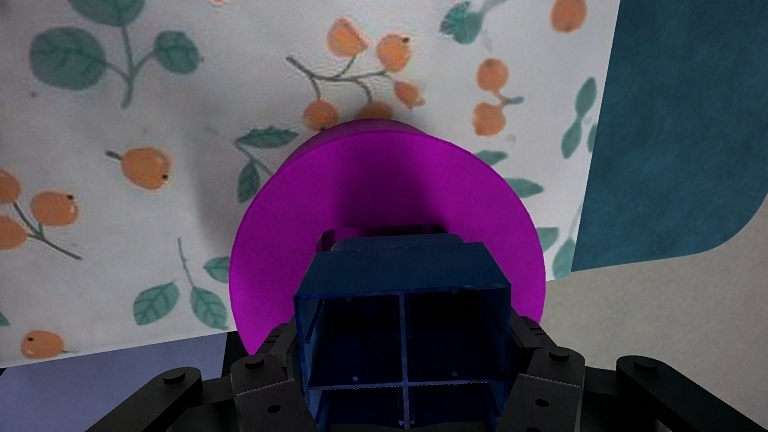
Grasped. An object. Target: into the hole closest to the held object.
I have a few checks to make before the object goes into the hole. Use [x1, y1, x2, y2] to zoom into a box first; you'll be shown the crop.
[250, 92, 590, 432]
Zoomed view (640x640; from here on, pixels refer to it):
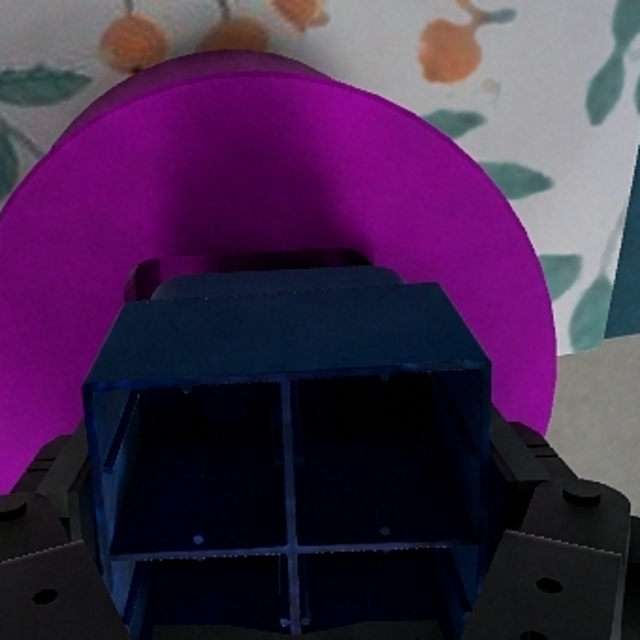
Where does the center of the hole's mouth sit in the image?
(255, 376)
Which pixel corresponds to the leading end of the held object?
(284, 390)
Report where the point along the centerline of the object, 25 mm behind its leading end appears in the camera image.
(286, 449)
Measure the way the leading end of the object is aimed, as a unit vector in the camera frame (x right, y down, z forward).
[0.02, -0.27, 0.96]
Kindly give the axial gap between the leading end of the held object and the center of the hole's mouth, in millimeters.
8.2 mm
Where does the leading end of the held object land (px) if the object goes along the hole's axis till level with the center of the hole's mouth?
(283, 377)
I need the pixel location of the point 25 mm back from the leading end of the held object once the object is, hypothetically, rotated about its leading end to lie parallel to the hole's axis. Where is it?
(286, 437)
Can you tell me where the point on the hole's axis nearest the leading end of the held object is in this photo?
(255, 388)
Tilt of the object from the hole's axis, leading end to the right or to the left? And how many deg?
0°
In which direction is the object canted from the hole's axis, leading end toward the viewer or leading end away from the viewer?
toward
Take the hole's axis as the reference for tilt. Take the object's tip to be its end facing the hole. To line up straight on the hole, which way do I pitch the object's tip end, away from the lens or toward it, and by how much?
Away from the lens, 6°
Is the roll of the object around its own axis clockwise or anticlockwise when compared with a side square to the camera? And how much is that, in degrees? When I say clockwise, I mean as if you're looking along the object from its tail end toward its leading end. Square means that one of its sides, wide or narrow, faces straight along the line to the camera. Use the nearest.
0°
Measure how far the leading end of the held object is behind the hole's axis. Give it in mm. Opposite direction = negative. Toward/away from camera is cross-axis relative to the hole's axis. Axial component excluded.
+0.4
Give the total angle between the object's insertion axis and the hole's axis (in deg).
6°
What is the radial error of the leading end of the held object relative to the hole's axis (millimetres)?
6.6 mm
